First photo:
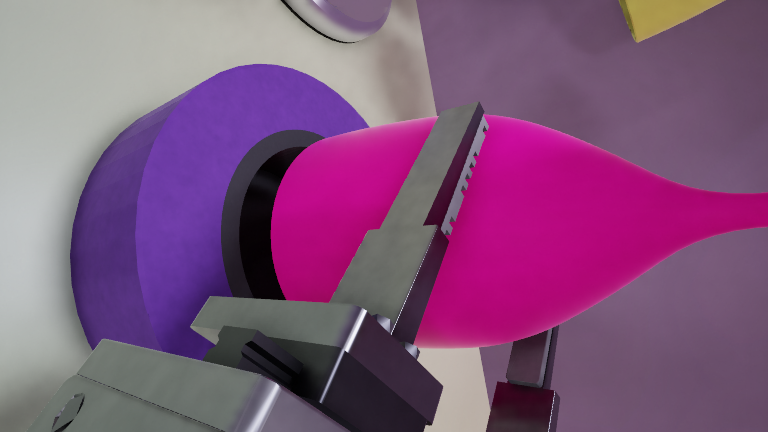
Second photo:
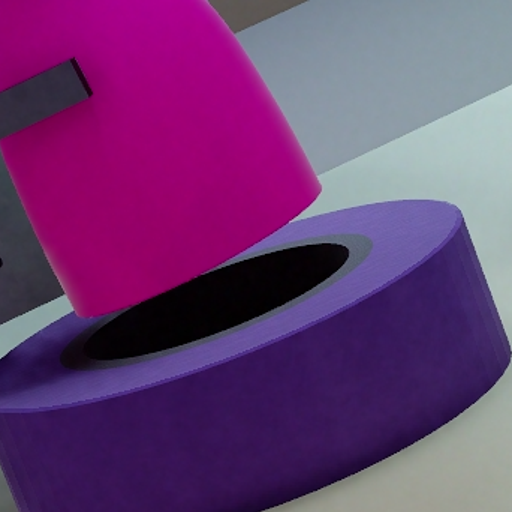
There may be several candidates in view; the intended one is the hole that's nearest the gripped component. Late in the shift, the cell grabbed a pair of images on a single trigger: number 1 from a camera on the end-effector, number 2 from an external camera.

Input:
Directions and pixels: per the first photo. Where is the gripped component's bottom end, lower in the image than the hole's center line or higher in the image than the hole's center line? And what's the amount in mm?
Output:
Higher, 0.4 mm
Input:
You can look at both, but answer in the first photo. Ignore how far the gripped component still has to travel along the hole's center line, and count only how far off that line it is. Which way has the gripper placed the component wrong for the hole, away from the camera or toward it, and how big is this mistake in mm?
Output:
Away from the camera, 1.1 mm.
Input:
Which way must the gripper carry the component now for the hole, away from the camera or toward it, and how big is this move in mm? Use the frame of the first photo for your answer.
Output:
Toward the camera, 1.1 mm.
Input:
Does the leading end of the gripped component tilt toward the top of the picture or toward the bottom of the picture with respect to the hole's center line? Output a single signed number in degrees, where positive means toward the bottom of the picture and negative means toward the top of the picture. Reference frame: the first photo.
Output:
-5.0
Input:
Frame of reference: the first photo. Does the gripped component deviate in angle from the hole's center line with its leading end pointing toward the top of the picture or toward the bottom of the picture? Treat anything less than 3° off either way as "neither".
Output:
Up
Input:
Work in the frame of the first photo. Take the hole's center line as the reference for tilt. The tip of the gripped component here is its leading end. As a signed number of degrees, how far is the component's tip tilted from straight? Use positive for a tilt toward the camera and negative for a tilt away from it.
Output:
-5.0°
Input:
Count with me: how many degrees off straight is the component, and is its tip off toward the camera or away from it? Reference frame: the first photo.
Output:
5.0 degrees, away from the camera.
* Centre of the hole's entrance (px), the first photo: (322, 244)
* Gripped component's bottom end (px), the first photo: (352, 237)
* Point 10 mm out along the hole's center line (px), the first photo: (340, 240)
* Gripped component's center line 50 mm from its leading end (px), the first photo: (462, 229)
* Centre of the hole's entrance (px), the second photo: (215, 300)
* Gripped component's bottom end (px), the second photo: (199, 251)
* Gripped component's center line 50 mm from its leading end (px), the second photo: (121, 100)
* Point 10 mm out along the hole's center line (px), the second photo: (203, 269)
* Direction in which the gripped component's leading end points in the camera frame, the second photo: [0.46, 0.88, 0.15]
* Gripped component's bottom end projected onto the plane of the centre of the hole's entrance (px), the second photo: (218, 300)
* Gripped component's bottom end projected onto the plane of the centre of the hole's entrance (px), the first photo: (324, 242)
